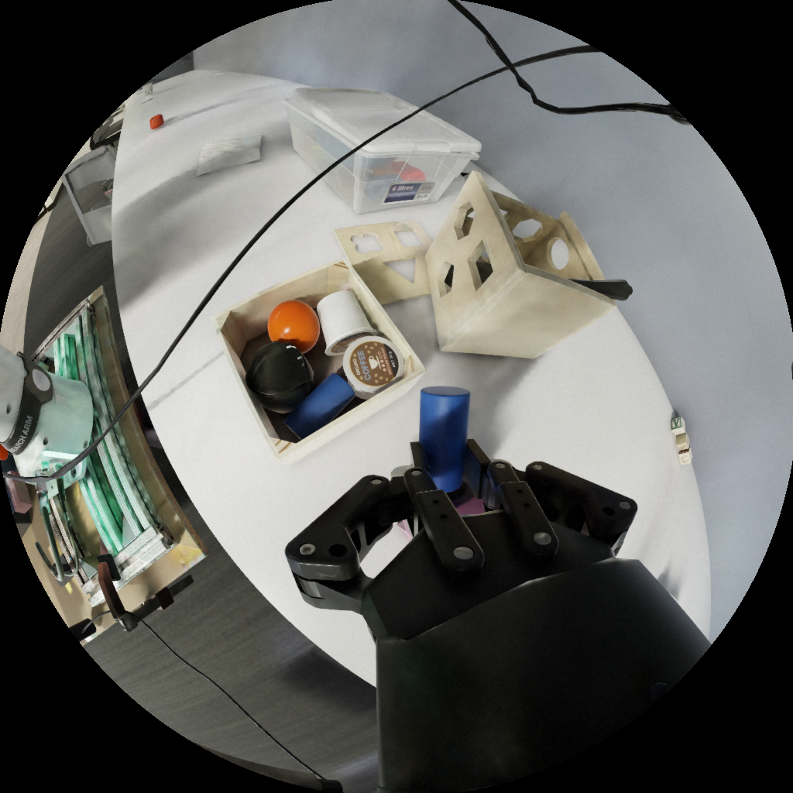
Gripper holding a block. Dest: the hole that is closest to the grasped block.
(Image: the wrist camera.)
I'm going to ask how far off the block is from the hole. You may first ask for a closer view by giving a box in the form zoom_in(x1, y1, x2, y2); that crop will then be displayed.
zoom_in(340, 360, 540, 560)
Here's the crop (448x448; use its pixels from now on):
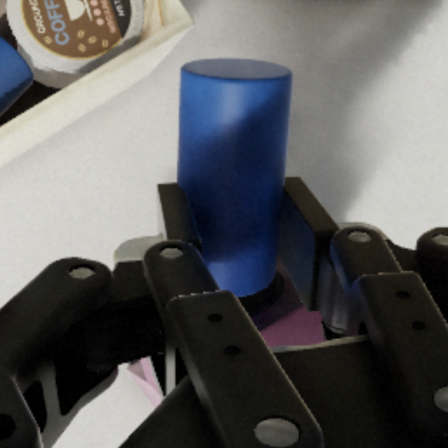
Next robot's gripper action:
Swing the block's rear end 15.0° to the left, pivoting on its leading end. Move the block 1.9 mm further from the camera. Then guide it straight in.
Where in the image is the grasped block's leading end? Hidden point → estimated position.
(223, 272)
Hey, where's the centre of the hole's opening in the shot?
(229, 292)
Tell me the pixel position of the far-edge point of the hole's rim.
(223, 268)
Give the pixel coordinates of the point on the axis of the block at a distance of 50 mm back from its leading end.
(235, 105)
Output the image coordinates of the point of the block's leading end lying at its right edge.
(273, 271)
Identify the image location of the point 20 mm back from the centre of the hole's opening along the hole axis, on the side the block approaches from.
(216, 234)
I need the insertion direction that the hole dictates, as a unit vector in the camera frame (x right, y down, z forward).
[0.25, 0.95, 0.18]
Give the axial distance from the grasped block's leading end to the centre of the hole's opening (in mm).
8.3 mm
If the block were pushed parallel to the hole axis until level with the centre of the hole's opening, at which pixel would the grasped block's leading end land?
(229, 295)
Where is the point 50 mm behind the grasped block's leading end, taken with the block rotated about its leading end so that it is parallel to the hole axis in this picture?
(185, 109)
